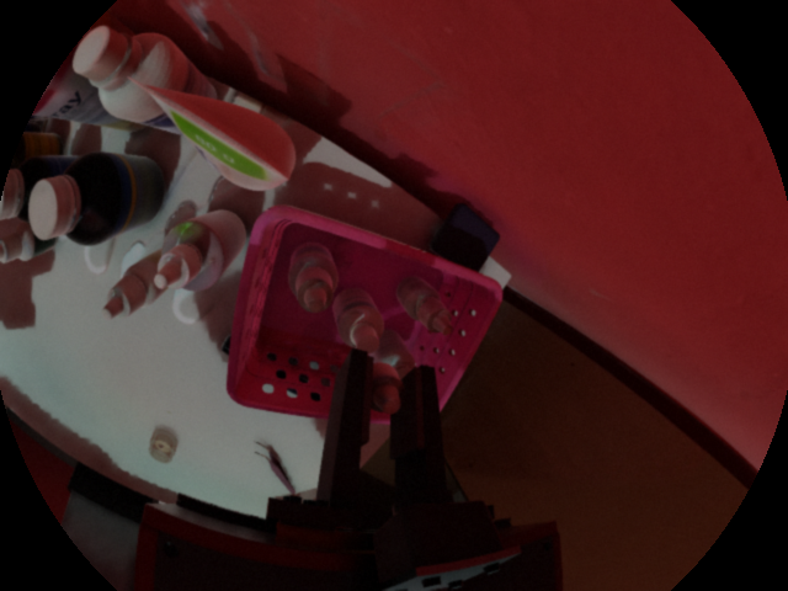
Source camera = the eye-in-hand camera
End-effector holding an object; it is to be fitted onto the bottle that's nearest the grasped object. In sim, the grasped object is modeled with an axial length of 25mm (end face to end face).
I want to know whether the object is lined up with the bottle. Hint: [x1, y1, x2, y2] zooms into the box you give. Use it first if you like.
[310, 300, 450, 440]
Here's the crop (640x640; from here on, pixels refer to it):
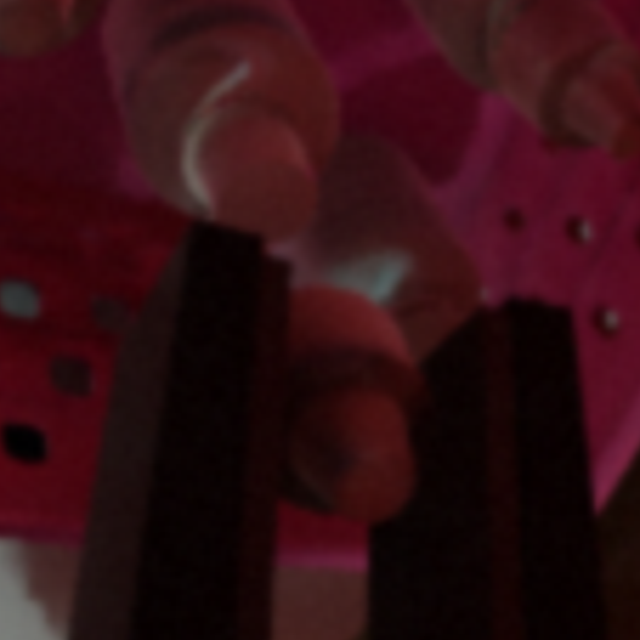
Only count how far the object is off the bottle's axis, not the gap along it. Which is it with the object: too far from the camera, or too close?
Too close to the camera, 2.5 mm.
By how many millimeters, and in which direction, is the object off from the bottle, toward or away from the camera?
2.5 mm toward the camera
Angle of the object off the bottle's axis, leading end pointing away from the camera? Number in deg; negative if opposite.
16
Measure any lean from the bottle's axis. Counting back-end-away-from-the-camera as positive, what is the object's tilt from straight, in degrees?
-16 degrees
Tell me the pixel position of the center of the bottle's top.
(267, 204)
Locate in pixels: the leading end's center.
(311, 371)
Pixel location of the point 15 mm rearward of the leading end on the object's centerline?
(345, 436)
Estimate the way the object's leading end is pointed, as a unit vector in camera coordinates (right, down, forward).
[-0.26, -0.12, 0.96]
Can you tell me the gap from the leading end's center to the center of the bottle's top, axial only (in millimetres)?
34.2
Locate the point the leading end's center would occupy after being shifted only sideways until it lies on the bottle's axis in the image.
(340, 378)
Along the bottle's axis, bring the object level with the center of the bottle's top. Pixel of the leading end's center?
(242, 196)
